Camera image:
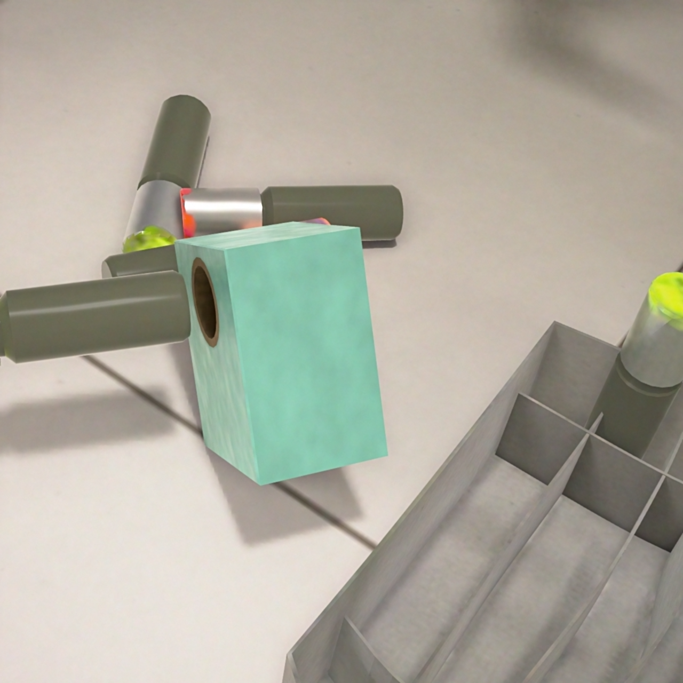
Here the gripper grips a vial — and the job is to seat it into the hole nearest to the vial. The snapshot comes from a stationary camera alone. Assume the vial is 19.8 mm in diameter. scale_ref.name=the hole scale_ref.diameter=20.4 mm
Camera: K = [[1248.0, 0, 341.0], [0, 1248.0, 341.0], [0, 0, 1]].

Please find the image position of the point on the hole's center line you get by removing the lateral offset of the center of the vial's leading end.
(184, 305)
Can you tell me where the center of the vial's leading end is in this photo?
(184, 305)
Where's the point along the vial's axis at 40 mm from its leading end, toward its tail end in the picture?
(37, 324)
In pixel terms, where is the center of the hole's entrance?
(204, 302)
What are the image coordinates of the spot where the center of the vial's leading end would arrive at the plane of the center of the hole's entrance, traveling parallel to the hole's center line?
(204, 301)
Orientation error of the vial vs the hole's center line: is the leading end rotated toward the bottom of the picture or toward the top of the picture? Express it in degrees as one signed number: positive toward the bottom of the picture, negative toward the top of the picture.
3
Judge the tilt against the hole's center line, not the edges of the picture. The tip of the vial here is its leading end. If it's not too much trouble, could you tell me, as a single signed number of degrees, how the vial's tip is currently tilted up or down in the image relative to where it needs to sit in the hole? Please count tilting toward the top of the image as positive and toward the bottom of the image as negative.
-3°
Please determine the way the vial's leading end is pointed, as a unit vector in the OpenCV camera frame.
[0.96, -0.14, 0.25]
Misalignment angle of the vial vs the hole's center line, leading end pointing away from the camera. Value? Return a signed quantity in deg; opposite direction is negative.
-6
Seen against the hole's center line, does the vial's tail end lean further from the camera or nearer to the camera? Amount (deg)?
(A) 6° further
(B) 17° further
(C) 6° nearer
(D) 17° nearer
A
